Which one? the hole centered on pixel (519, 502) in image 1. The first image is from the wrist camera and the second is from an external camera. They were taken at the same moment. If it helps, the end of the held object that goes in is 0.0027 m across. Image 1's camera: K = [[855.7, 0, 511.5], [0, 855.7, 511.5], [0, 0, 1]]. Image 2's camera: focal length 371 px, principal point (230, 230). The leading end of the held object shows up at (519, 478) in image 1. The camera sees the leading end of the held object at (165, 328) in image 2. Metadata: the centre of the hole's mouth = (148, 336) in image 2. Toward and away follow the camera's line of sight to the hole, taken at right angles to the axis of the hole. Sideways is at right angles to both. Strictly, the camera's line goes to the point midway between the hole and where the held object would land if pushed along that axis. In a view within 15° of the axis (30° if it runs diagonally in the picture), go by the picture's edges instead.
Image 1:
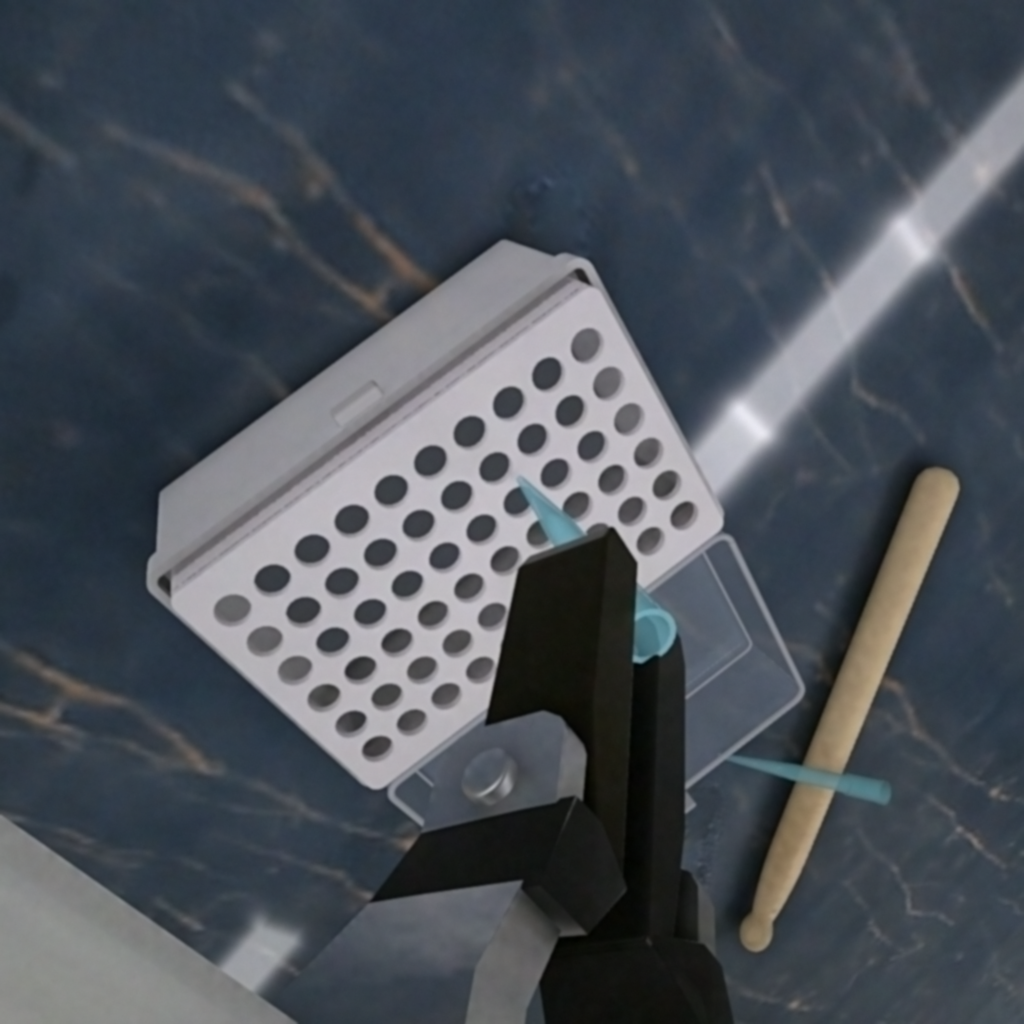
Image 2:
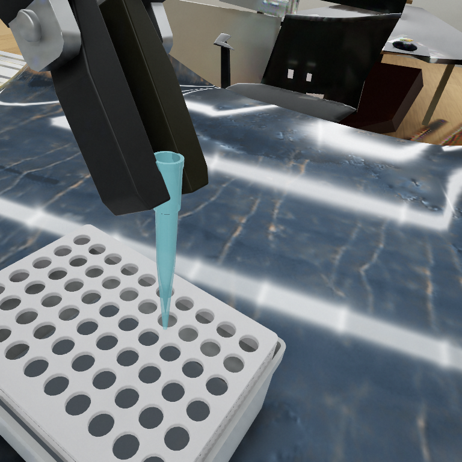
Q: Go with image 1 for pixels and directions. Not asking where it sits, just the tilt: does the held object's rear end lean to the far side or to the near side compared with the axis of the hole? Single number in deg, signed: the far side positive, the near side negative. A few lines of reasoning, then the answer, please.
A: If it were straight, the held object would be seen about 30° from end-on
It's seen about 26° from end-on
Its rear end leans 30 - 26 = 4° to the near side, so its leading end points to the far side
Answer: -4
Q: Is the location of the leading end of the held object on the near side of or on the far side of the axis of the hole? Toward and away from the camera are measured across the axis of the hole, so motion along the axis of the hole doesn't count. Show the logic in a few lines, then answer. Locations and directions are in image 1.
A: Image 1: leading end at (519, 478), hole at (519, 502)
Image 2: leading end at (165, 328), hole at (148, 336)
Let g be the gap along the axis, d the offset away from image 1's camera, and s the offset to the right in image 1
s ≈ 3.6 mm
In image 1 it looks -4.0 mm out along the axis: 0.51 g + 0.86 d - 0.02 s = -4.0
In image 2 it looks 2.5 mm out along the axis: 0.6 g - 0.63 d - 0.49 s = 2.5
Solving: g = 1.4 mm, d = -5.4 mm
Answer: near side
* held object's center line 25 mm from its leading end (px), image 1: (555, 522)
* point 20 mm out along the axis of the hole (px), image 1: (552, 539)
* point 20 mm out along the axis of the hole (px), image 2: (147, 300)
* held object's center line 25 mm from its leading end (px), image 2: (166, 278)
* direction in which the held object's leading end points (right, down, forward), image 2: [-0.11, 0.83, 0.55]
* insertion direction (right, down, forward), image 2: [-0.11, 0.79, 0.60]
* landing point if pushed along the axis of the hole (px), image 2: (165, 330)
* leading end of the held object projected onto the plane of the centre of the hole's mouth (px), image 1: (517, 476)
